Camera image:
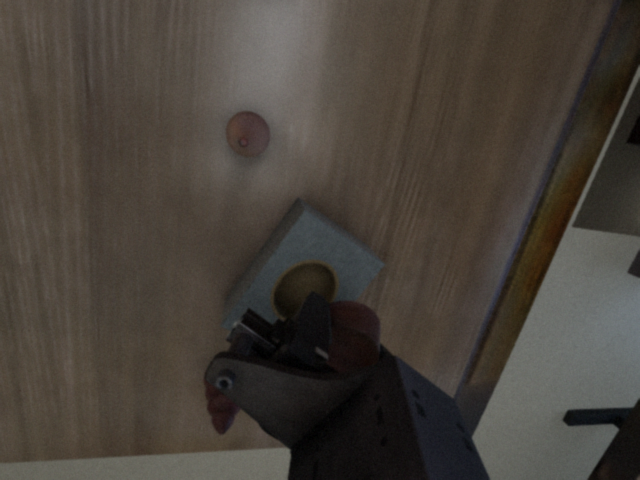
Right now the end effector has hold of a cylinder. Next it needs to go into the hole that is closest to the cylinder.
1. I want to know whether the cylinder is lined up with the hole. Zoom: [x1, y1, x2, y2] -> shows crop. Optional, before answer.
[260, 190, 470, 400]
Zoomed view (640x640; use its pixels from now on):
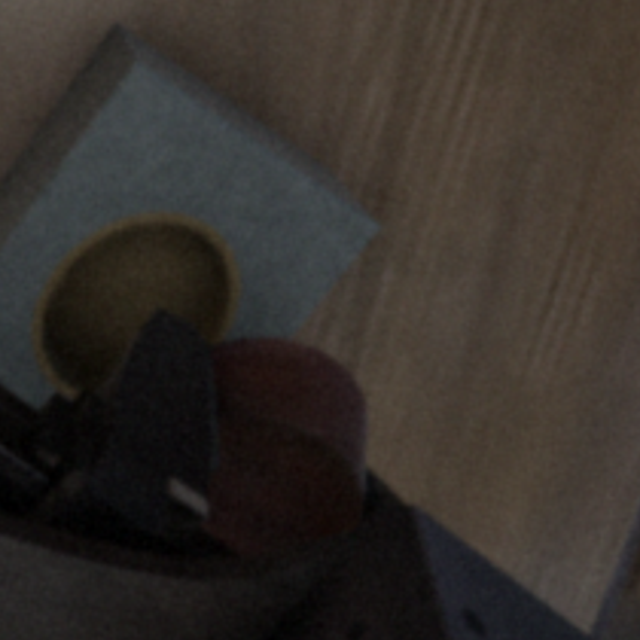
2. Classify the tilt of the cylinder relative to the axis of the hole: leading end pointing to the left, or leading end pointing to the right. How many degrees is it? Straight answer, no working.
24 degrees right
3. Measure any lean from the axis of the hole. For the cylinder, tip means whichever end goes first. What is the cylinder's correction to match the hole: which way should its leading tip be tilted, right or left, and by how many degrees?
Left, 24 degrees
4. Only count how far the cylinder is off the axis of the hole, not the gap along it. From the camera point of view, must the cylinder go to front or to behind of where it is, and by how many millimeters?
To front, 5.4 mm
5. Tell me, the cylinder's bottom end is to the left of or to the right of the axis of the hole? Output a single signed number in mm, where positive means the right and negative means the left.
+13.8
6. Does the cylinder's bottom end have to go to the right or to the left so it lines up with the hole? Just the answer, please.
left
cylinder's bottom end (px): (255, 422)
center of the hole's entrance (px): (137, 313)
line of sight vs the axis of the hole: 31 degrees
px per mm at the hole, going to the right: 5.0
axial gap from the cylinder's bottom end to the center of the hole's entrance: 37.6 mm
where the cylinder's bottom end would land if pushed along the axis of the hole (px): (208, 311)
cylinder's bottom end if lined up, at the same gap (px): (169, 427)
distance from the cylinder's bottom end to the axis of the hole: 14.8 mm
